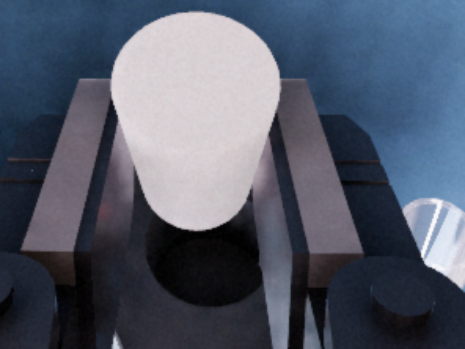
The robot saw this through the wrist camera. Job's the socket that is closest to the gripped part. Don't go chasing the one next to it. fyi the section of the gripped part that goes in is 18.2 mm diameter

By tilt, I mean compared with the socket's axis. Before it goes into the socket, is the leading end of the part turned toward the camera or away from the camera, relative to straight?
away

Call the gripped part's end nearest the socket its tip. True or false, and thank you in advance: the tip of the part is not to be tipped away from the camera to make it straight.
True

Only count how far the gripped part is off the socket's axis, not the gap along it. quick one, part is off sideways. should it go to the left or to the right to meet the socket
to the right

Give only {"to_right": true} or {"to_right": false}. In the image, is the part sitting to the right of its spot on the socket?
{"to_right": false}

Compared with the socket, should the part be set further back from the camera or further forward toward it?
Further back

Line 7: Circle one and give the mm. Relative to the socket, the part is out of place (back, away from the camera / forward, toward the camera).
Forward, toward the camera, 1.7 mm
